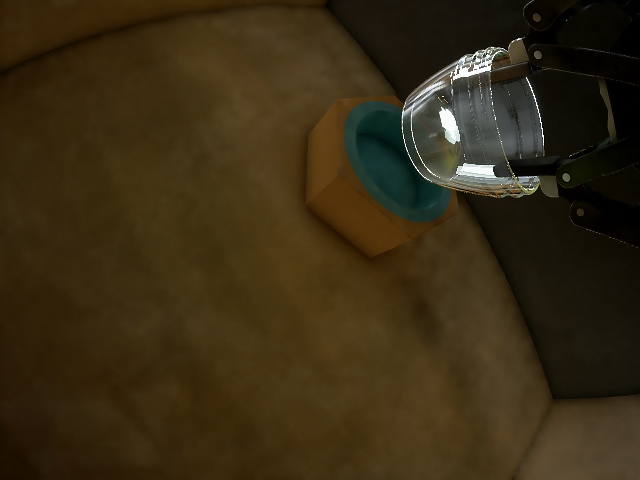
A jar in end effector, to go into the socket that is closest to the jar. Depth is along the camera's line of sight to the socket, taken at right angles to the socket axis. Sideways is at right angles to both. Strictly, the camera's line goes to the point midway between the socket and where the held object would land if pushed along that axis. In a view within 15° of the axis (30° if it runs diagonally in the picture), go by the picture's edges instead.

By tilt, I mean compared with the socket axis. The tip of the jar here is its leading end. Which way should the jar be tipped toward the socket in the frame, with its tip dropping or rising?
dropping
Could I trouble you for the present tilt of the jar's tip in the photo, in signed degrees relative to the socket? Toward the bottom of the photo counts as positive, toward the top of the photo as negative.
-20°
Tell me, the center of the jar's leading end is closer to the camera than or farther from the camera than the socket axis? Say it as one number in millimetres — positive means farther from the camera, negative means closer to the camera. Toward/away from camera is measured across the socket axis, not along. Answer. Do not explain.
+1.9
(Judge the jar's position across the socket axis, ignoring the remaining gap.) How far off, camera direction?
1.9 mm too far from the camera.
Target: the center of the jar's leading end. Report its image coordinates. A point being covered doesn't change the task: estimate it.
(432, 135)
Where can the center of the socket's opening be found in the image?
(403, 156)
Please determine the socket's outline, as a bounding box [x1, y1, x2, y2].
[355, 110, 443, 209]
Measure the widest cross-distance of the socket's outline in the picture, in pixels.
113 px
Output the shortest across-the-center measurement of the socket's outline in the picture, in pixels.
69 px
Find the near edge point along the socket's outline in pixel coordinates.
(372, 180)
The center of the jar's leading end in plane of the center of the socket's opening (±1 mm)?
No
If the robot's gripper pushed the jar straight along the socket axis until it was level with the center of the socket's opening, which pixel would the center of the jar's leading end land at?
(404, 155)
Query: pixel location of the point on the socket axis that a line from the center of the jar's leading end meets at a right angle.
(430, 136)
